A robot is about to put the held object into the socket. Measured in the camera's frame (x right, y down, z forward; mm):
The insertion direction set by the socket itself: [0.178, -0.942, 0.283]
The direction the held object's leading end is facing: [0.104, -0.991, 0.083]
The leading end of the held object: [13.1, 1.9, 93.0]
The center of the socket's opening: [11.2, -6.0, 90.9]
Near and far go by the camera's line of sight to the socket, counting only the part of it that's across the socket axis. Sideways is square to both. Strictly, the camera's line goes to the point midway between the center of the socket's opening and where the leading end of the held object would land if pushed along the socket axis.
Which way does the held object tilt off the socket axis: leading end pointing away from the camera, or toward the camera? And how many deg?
Toward, 12°
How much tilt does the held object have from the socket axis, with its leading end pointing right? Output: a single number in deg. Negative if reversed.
-3
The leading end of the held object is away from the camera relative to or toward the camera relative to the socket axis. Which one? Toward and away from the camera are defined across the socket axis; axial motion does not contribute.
Away
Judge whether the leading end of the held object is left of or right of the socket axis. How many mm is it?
Right, 2.8 mm
